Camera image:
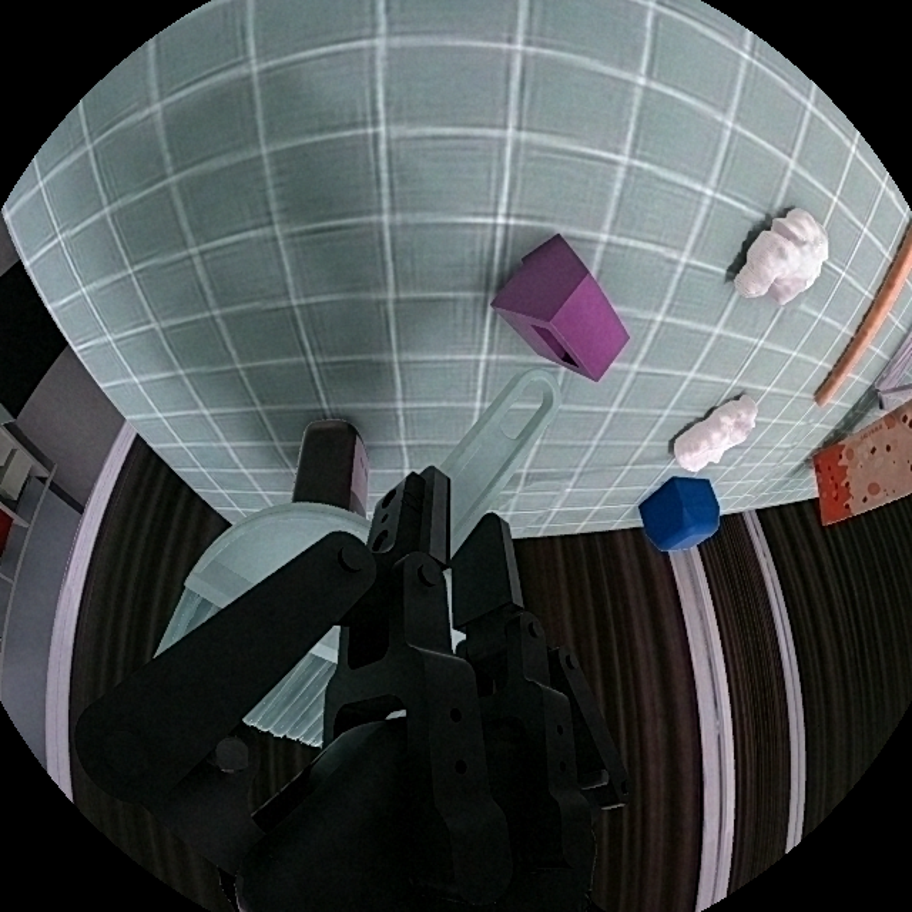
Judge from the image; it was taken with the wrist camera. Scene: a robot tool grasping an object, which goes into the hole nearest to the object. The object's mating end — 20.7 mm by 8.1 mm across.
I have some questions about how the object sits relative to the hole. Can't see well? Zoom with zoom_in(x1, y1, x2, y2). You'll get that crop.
zoom_in(410, 270, 680, 540)
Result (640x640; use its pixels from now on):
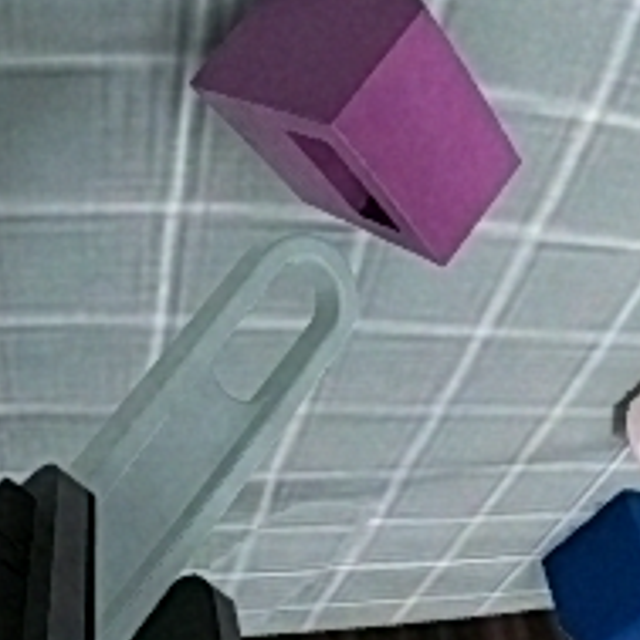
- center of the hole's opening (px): x=344, y=181
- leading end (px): x=330, y=252
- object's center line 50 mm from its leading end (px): x=135, y=507
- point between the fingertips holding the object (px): x=96, y=600
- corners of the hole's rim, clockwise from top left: x=280, y=126, x=328, y=142, x=403, y=235, x=357, y=214
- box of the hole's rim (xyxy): [280, 126, 403, 235]
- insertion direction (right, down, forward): [0.61, -0.78, -0.16]
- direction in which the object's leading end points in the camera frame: [0.62, -0.78, 0.08]
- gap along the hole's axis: 12.3 mm
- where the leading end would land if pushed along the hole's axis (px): x=376, y=193
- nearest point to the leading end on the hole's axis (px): x=300, y=237
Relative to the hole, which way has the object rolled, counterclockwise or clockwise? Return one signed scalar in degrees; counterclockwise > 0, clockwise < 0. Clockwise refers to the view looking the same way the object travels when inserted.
14
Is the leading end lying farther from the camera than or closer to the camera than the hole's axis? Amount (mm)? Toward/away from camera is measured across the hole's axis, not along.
Hard to tell from this view: somewhere between 14.0 mm closer and 4.0 mm closer. A closer look or another angle would help.
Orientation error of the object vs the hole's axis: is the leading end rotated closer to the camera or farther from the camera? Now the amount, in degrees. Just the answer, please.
farther, 13°
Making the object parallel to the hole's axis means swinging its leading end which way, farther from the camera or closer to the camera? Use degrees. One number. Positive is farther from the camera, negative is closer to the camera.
-13
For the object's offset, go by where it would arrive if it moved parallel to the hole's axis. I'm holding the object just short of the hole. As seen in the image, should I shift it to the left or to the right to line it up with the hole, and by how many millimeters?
To the left, 5.4 mm
